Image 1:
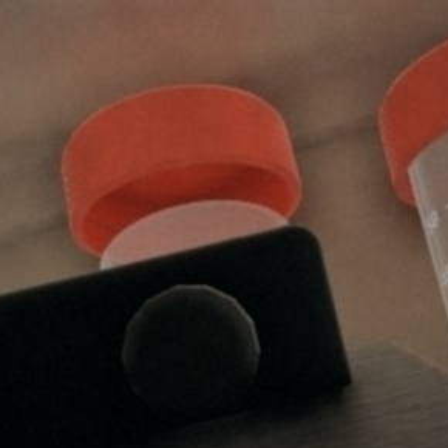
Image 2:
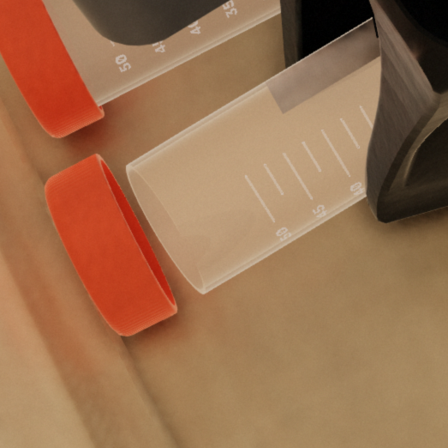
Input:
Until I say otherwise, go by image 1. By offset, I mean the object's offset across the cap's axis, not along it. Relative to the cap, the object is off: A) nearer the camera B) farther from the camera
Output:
B
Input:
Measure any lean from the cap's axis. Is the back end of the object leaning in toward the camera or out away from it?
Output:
toward
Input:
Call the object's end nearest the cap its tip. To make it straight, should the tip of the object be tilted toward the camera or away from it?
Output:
The tip should be tilted 7.1° toward the camera.
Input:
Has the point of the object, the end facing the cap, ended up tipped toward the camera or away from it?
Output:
Away from it
